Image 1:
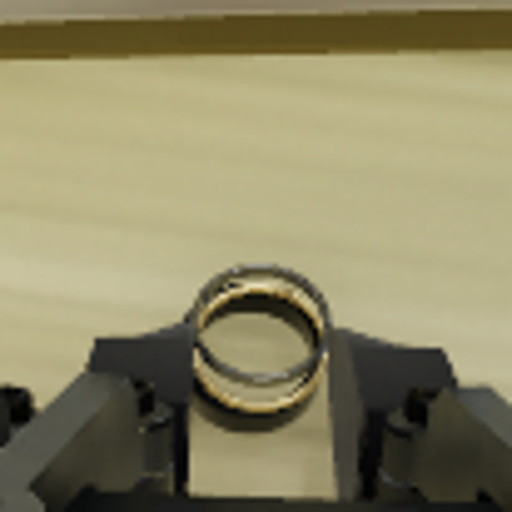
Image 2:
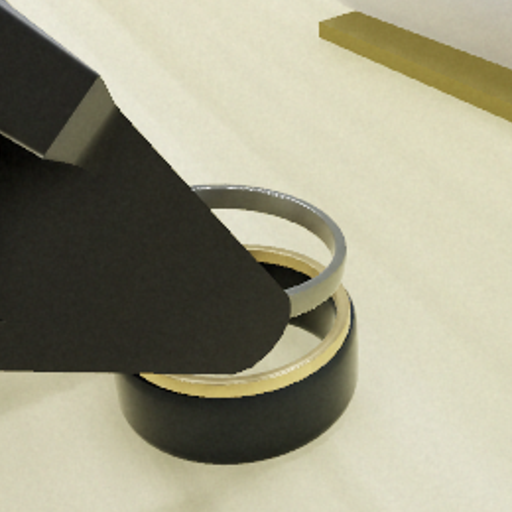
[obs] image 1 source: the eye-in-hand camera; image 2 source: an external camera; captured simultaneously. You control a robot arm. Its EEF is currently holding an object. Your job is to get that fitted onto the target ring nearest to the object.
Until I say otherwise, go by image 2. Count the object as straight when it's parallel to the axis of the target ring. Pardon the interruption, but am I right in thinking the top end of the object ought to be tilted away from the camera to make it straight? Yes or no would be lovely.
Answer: No
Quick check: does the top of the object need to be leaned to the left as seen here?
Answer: Yes.
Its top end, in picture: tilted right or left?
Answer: right
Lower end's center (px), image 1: (260, 328)
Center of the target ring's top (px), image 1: (259, 343)
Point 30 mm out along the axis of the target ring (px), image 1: (265, 244)
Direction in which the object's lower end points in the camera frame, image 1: [0.03, 0.67, 0.75]
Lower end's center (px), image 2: (226, 260)
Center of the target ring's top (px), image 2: (233, 305)
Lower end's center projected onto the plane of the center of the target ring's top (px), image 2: (231, 306)
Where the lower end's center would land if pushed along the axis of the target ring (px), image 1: (259, 343)
